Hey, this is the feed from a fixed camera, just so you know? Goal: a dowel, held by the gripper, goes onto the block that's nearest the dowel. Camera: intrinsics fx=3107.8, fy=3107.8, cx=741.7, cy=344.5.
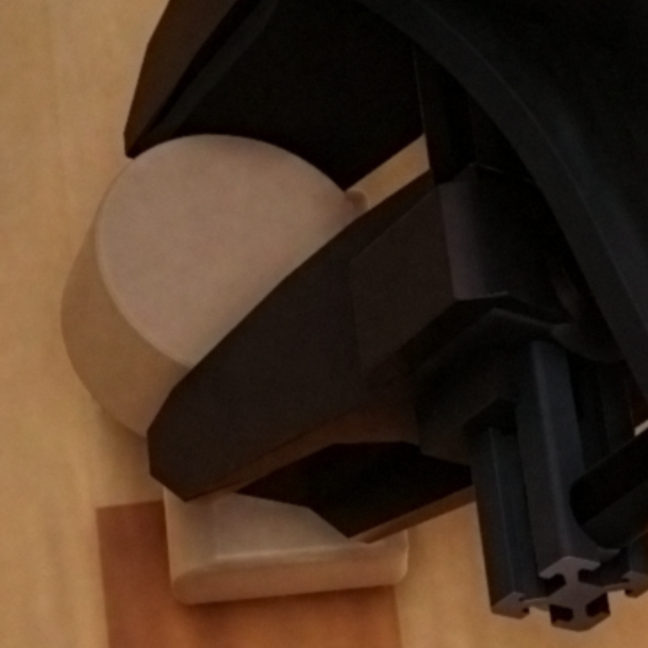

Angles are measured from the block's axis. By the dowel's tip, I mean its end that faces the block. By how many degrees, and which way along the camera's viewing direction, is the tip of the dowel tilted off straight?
5° toward the camera
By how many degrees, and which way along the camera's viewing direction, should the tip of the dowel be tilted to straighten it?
5° away from the camera
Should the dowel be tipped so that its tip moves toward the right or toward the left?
Its tip should move toward the right.
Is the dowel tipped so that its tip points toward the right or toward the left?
Its tip points toward the left.
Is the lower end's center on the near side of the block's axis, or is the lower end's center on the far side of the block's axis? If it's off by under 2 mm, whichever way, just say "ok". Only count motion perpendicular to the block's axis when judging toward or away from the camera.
ok
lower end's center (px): [200, 333]
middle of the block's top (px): [279, 370]
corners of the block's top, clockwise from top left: [156, 198], [364, 182], [407, 549], [187, 571]
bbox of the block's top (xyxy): [156, 182, 407, 571]
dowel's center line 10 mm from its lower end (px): [228, 279]
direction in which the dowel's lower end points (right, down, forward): [-0.40, 0.50, 0.77]
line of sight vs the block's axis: 25°
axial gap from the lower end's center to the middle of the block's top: 10.2 mm
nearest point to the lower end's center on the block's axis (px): [277, 325]
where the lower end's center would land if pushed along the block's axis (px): [204, 378]
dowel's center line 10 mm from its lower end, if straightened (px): [196, 287]
